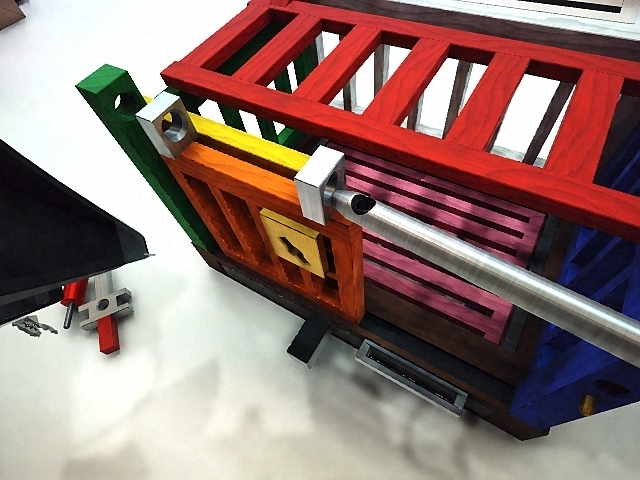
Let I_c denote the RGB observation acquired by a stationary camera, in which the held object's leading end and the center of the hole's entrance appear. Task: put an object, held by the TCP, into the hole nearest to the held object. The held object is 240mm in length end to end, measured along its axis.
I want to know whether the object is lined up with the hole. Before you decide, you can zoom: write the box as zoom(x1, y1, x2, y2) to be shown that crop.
zoom(300, 140, 430, 270)
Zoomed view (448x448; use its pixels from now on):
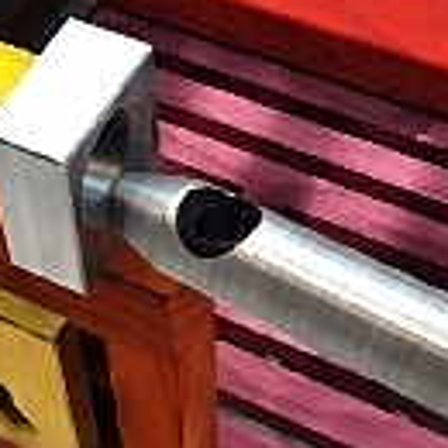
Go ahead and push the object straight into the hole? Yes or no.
No. Swing the object's back end 4 deg toward the top of the picture and 6 deg to the far side, pivoting on its leading end. Move the object 2 mm toward the top of the picture. Then slide it straight in.
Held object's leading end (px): (120, 196)
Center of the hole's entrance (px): (116, 162)
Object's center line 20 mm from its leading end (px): (332, 299)
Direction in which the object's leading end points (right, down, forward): [-0.78, -0.44, 0.45]
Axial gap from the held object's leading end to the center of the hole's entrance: 1 mm
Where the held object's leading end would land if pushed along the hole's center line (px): (106, 191)
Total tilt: 7 deg
